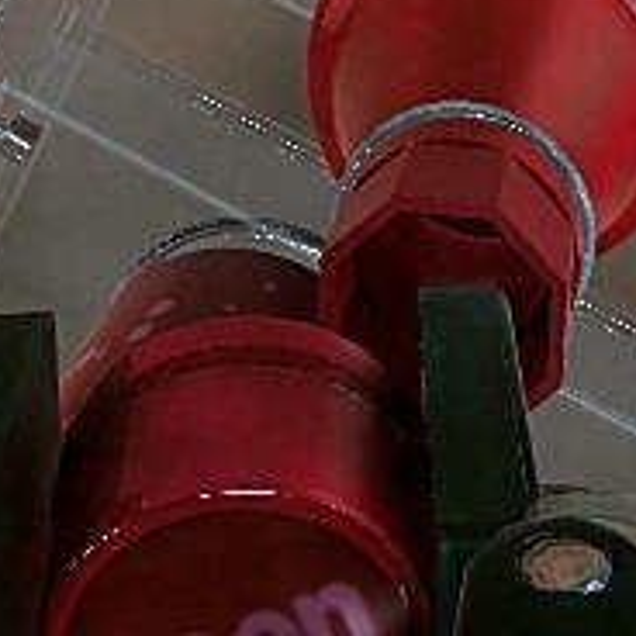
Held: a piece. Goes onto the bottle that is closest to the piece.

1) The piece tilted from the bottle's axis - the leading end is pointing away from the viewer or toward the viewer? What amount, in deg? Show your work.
Leading end at (247, 484)
10 mm back along its center line: (243, 582)
If it were straight, that would be at (217, 562)
The difference has a component of 11.0 px away from the viewer
At about 13.05 px/mm, that's 11.0 / 13.05 = 0.8 mm
Its back end leans asin(0.8 / 10) = 5° that way, so its leading end points toward the viewer
Answer: 5° toward
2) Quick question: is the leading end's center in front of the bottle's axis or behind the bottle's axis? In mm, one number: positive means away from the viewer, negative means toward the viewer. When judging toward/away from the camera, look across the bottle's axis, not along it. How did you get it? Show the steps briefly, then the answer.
Leading end at (247, 484), bottle at (439, 320)
Gap along the axis ≈ 26.5 mm
Pushed straight on, it lands at (311, 321)
Its miss has a component of 45.7 px away from the viewer
Scale that way ≈ 10.54 px/mm
Offset = 45.7 / 10.54 = 4.3 mm
Answer: 4.3
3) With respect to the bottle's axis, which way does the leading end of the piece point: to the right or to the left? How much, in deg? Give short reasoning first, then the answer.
Leading end at (247, 484)
10 mm back along its center line: (243, 582)
If it were straight, that would be at (217, 562)
The difference has a component of 30.8 px to the right
At about 14.04 px/mm, that's 30.8 / 14.04 = 2.2 mm
Its back end leans asin(2.2 / 10) = 13° that way, so its leading end points to the left
Answer: 13° left
